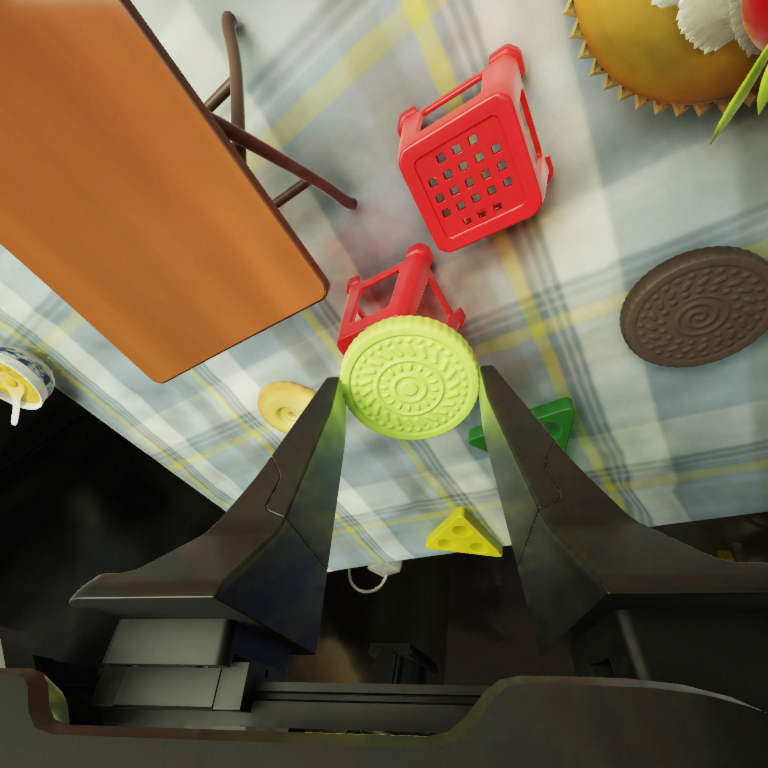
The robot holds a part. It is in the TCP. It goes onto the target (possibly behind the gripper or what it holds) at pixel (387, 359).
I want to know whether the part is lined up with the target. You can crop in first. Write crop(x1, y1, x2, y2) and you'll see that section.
crop(280, 280, 530, 530)
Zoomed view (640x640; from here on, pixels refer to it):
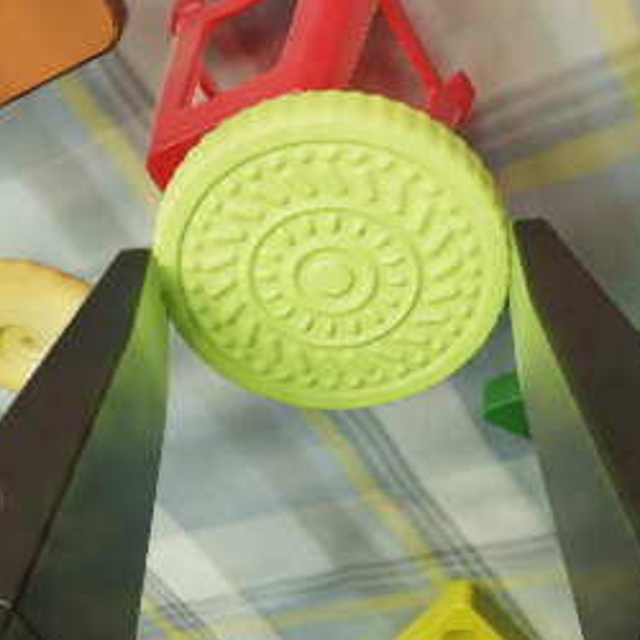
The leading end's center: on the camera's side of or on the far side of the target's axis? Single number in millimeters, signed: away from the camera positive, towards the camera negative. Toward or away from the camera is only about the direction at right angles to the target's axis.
-1.9
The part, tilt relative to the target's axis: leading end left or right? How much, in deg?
left, 7°
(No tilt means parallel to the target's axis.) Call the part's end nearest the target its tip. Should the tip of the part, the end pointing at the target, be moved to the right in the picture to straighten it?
Yes
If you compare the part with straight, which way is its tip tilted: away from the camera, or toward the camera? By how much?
Away from the camera, 8 degrees
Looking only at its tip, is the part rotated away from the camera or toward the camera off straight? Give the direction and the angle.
Away from the camera, 8°
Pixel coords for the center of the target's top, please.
(274, 203)
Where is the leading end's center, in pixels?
(331, 245)
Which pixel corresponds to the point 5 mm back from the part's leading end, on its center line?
(331, 268)
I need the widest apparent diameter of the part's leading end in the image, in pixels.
348 px
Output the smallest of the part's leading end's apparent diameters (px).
290 px
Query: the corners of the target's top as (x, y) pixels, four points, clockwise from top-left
(130, 157), (311, 78), (418, 248), (244, 305)
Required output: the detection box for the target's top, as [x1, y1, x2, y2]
[130, 78, 418, 305]
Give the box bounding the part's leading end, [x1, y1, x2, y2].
[160, 85, 507, 377]
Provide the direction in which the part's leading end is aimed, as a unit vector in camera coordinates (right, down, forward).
[0.06, -0.58, 0.82]
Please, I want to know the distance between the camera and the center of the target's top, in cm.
13.7 cm
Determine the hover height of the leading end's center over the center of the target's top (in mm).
7.5 mm
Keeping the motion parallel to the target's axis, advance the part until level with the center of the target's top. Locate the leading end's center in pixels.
(340, 210)
